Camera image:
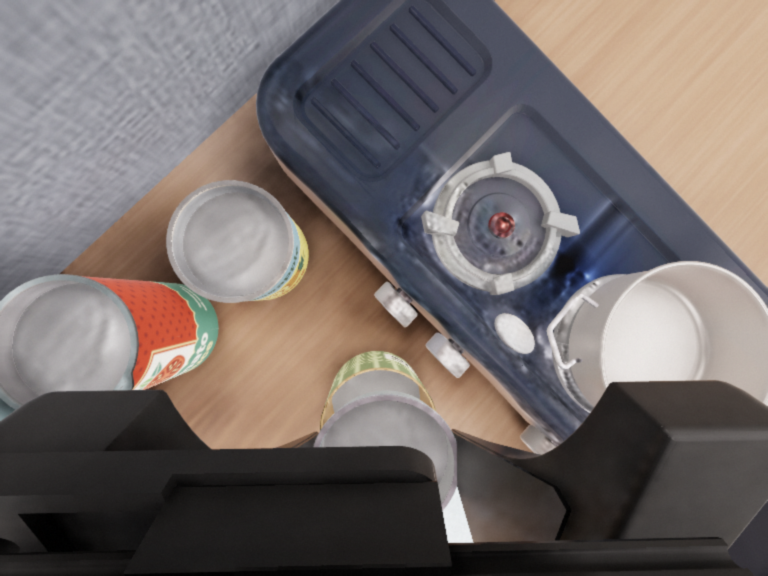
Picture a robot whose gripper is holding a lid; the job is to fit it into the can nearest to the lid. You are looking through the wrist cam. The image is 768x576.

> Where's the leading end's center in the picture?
(385, 451)
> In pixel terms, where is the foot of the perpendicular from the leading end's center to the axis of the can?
(382, 448)
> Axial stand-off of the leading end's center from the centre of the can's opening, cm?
2.39 cm
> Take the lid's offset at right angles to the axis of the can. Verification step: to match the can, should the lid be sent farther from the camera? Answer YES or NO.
NO
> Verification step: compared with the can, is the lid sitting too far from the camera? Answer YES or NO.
YES
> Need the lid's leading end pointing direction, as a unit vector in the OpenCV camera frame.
[-0.02, -0.08, 1.00]
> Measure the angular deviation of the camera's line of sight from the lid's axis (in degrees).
32
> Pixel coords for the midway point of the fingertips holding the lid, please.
(382, 438)
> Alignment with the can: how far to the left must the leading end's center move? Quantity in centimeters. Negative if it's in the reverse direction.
0.10
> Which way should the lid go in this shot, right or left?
It should go left.
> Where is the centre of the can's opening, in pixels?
(379, 427)
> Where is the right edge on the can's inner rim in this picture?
(434, 416)
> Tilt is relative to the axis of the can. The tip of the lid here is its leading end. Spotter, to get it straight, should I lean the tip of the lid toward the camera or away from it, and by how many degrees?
Away from the camera, 6°
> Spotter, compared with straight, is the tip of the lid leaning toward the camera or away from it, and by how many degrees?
Toward the camera, 6°
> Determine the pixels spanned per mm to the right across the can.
1.9
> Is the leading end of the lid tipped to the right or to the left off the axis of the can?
right
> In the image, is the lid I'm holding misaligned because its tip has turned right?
Yes
